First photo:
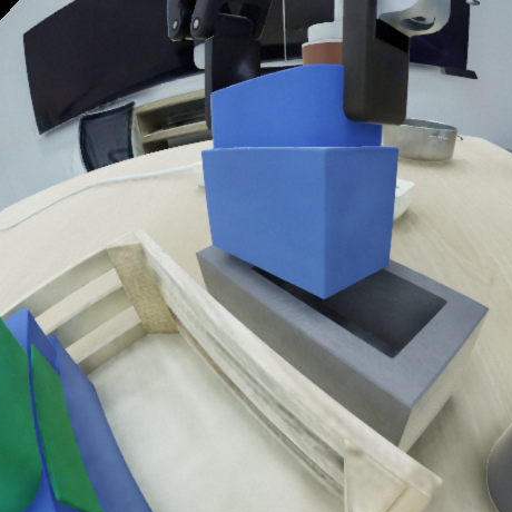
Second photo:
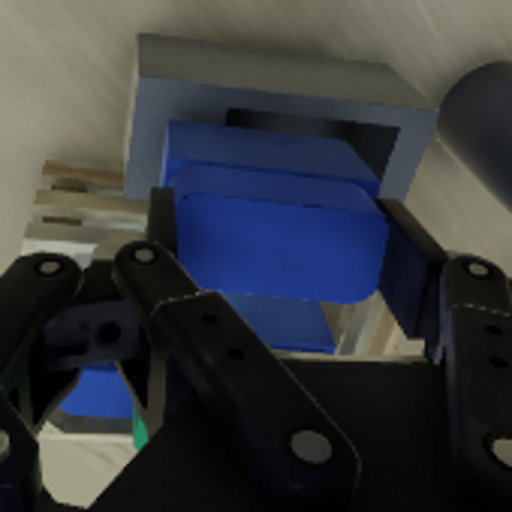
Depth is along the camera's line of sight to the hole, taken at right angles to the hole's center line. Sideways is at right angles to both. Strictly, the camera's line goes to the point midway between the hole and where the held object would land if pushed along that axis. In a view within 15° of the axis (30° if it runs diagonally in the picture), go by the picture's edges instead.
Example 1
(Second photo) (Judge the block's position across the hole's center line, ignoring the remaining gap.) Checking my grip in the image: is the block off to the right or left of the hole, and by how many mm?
Left, 19.6 mm

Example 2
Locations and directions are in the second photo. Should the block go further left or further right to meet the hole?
right

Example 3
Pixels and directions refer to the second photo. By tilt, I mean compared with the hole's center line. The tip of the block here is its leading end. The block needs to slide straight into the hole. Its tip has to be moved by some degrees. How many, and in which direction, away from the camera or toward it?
9 degrees, toward the camera.
